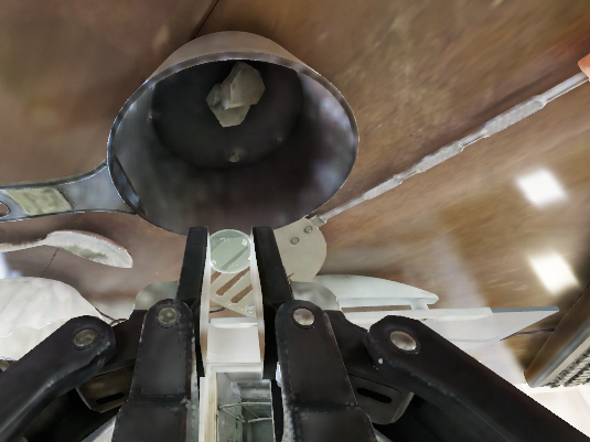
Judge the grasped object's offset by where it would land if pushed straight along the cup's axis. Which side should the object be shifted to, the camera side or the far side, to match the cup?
The camera side, 16 mm.
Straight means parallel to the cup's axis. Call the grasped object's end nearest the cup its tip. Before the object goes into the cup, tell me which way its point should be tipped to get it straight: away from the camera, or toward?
Toward
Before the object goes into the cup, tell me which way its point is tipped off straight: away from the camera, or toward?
Away
